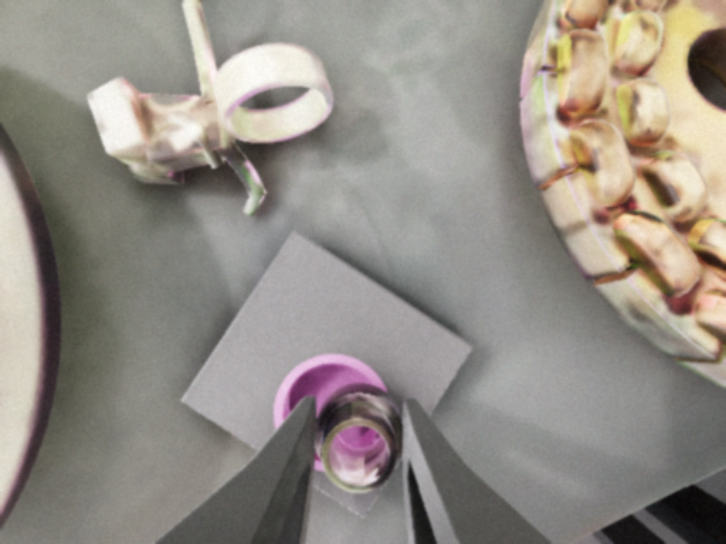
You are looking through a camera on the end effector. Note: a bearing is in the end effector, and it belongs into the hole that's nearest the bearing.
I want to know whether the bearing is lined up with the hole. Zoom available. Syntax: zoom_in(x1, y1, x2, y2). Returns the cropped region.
zoom_in(200, 264, 480, 544)
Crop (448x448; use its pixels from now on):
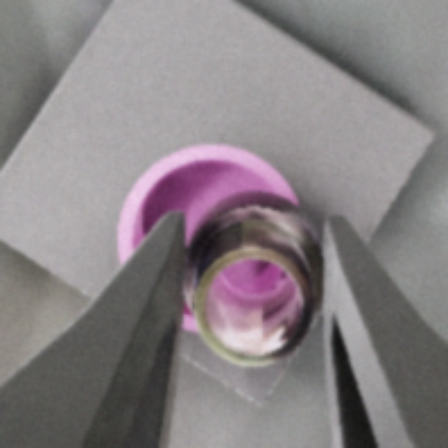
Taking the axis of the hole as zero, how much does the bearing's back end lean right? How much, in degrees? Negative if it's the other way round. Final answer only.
-1
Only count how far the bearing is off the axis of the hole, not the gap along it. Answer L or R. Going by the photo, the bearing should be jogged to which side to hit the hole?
L
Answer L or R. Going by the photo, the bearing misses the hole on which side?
R
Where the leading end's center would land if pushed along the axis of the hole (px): (254, 249)
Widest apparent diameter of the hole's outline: 160 px
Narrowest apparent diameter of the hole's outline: 157 px
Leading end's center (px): (254, 256)
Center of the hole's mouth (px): (211, 238)
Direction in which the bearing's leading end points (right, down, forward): [0.00, -0.01, 1.00]
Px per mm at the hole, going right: 5.3
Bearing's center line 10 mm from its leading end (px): (254, 280)
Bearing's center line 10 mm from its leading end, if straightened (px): (255, 279)
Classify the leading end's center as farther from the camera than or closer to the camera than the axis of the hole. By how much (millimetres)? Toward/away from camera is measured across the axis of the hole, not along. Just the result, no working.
1.7 mm farther
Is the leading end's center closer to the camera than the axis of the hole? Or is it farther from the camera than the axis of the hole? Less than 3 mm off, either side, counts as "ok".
ok
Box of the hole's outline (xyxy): [132, 159, 289, 317]
